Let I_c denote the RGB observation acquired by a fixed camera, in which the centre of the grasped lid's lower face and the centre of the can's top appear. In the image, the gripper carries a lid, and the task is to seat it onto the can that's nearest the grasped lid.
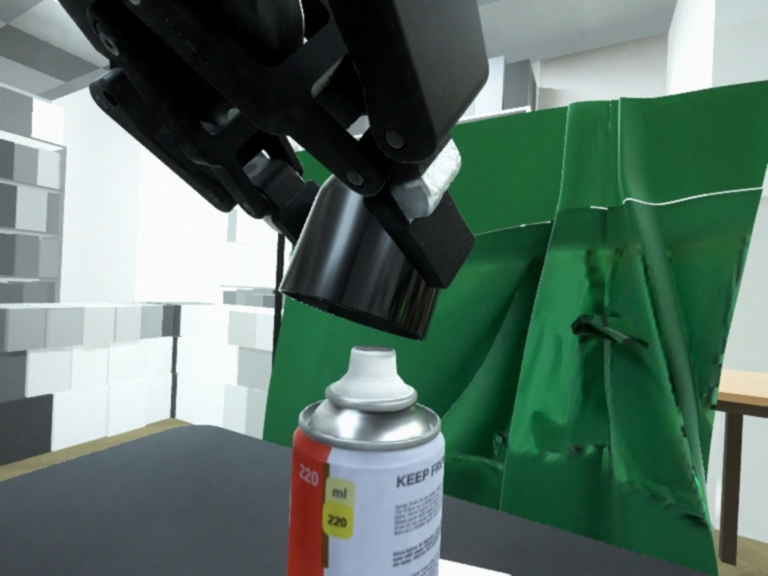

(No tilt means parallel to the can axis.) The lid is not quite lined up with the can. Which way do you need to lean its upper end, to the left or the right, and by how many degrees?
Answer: To the left, 16°
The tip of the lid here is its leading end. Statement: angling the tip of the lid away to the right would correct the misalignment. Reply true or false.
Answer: true
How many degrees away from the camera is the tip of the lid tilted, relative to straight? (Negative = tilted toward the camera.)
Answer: -9°
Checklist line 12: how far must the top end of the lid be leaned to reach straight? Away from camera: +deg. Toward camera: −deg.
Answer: -9°
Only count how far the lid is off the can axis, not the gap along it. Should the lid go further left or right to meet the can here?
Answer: right
